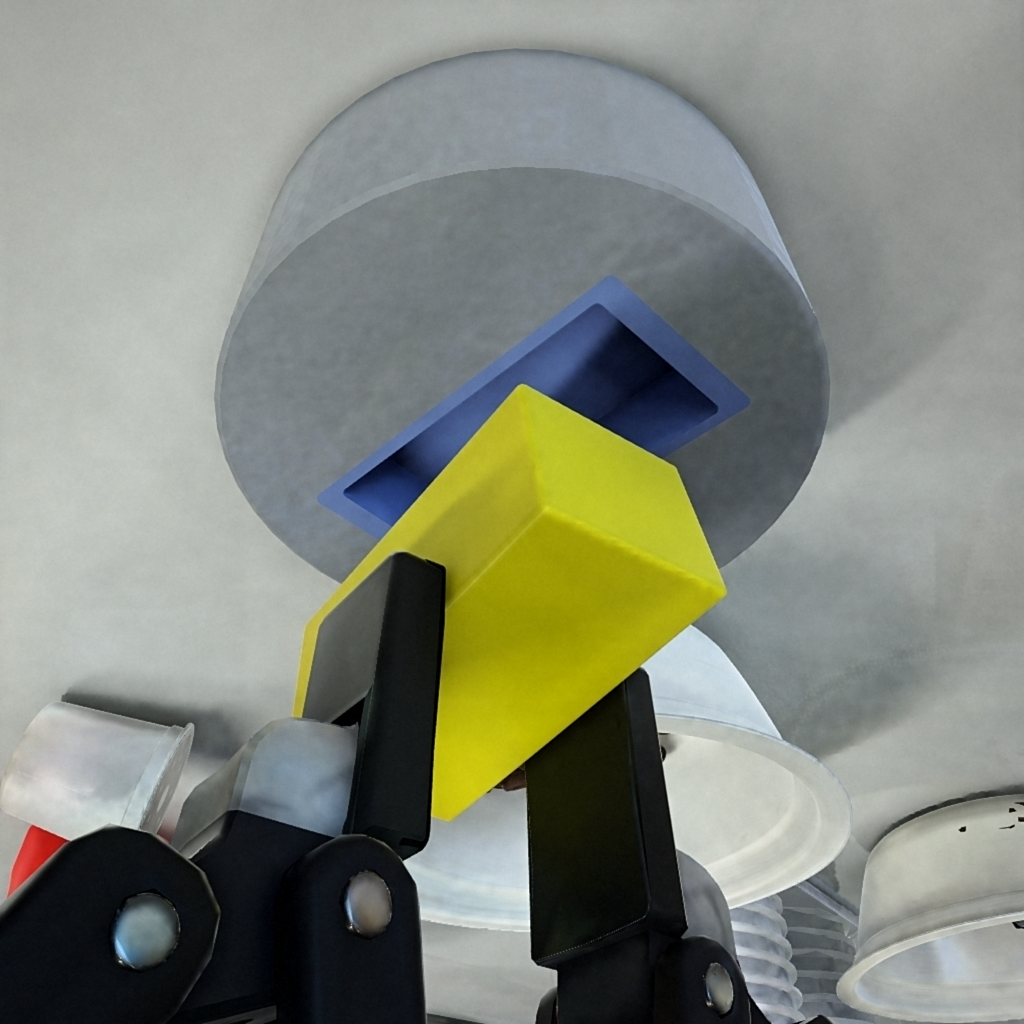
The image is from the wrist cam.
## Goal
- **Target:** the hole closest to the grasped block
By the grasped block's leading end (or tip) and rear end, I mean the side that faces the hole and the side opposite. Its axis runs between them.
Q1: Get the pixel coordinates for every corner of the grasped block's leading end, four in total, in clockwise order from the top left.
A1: (527, 370), (676, 468), (444, 685), (303, 625)

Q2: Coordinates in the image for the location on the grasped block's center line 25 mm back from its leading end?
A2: (491, 670)

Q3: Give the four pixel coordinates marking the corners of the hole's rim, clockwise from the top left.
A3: (340, 492), (606, 294), (719, 411), (459, 571)

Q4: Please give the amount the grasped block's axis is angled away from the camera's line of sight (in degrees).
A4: 42°

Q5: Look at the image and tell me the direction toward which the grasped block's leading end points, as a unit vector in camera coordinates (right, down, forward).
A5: [-0.09, -0.63, 0.77]

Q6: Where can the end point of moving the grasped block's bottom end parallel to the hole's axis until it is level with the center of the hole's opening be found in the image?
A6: (482, 455)

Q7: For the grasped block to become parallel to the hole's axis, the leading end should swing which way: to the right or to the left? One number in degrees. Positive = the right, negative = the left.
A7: 4

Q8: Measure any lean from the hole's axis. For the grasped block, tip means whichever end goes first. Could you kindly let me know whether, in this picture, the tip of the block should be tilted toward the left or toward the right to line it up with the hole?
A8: The tip should be tilted toward the right.

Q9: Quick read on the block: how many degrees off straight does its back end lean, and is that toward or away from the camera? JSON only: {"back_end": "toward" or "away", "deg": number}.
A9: {"back_end": "toward", "deg": 7}

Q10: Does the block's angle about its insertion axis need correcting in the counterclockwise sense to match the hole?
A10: No.

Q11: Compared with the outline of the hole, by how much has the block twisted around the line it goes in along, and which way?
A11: Anticlockwise, 9°.

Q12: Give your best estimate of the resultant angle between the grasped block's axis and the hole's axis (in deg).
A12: 8°
